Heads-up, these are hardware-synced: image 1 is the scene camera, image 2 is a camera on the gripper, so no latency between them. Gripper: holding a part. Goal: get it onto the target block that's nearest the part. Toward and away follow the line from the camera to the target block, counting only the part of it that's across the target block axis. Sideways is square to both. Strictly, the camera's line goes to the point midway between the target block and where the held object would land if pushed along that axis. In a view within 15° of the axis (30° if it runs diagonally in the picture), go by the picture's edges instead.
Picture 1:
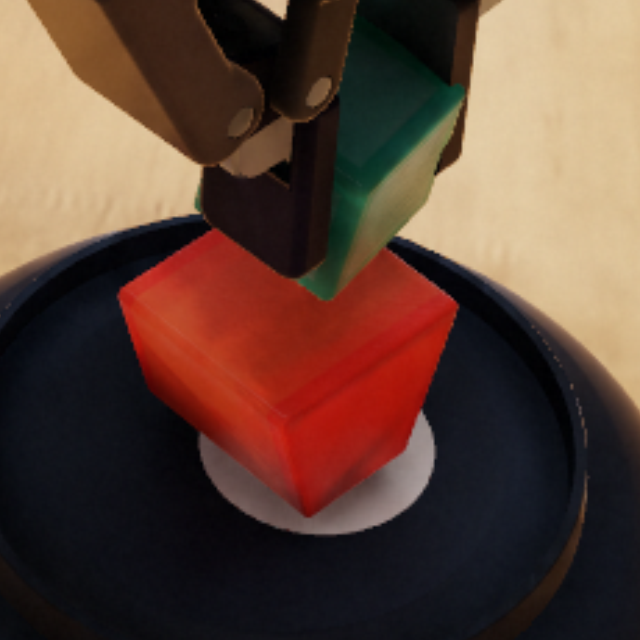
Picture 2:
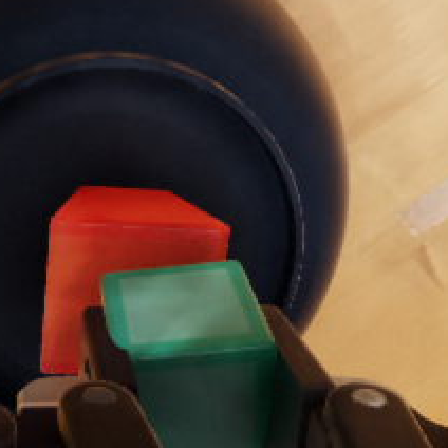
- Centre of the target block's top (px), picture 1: (289, 294)
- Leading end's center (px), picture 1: (310, 205)
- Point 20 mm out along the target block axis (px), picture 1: (298, 205)
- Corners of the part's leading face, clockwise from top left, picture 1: (188, 208), (293, 106), (430, 201), (327, 307)
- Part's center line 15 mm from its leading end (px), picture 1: (328, 147)
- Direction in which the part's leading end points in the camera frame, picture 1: [-0.18, 0.58, 0.79]
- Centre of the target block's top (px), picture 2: (133, 303)
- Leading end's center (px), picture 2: (171, 320)
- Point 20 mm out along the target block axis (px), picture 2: (147, 341)
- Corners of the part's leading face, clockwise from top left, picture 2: (99, 271), (240, 257), (238, 365), (108, 378)
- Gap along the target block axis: 14.5 mm
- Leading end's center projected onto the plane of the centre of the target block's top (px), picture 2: (159, 294)
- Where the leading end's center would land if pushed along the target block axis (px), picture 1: (303, 269)
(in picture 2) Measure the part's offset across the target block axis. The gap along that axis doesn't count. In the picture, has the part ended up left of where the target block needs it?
No
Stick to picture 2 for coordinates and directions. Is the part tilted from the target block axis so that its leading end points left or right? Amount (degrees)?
5 degrees right
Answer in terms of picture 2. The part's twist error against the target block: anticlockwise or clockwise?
The twist error is anticlockwise.
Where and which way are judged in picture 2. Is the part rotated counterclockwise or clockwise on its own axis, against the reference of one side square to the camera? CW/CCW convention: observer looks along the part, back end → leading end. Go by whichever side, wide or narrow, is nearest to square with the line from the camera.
Clockwise
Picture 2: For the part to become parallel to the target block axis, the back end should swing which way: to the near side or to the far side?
Near side
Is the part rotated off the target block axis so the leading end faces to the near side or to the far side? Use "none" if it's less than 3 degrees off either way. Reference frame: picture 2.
Near side
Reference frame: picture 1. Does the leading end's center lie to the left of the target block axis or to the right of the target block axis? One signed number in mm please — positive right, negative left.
1.8
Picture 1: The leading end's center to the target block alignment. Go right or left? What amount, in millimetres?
1.8 mm left
